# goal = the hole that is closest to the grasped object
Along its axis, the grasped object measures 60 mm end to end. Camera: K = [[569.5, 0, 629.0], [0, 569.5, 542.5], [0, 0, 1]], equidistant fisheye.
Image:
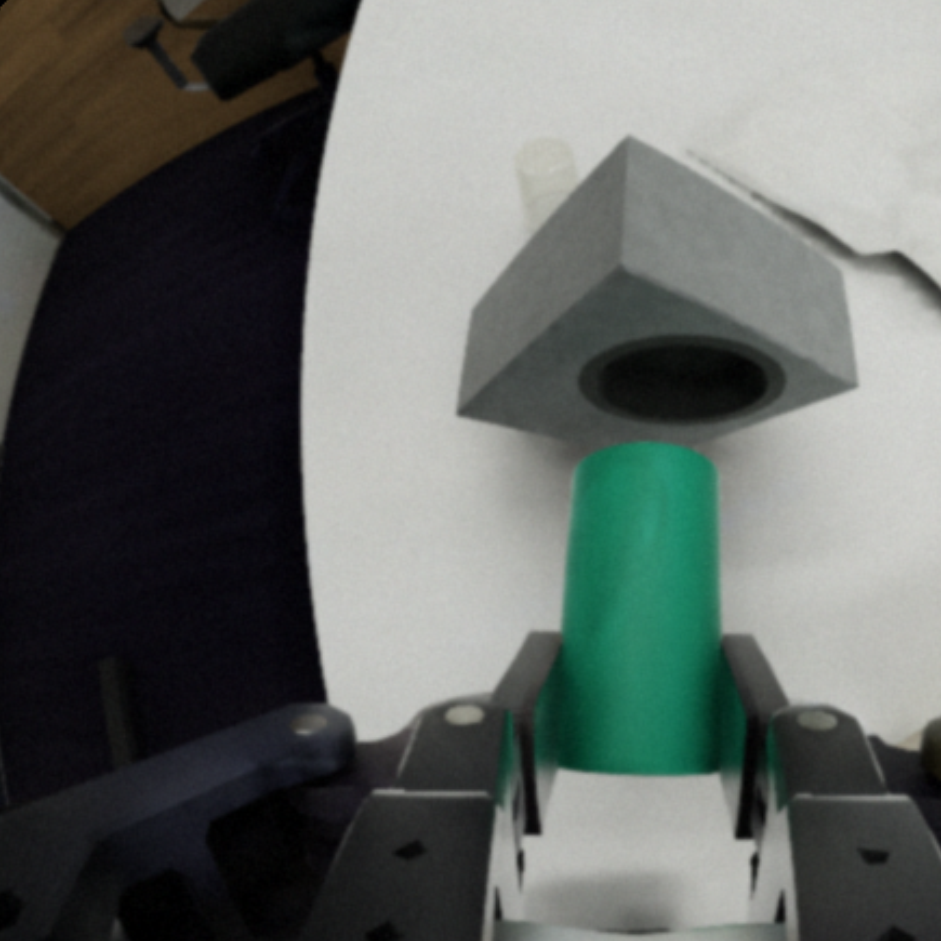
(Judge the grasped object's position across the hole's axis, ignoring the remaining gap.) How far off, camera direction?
5.5 mm too far from the camera.

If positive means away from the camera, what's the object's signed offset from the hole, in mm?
+5.5 mm

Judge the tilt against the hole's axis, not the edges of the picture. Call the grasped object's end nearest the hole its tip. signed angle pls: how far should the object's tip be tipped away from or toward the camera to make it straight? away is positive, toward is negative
-10°

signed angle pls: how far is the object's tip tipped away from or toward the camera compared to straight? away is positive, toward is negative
+10°

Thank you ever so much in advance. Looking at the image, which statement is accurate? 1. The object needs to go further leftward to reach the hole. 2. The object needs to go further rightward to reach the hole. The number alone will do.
2
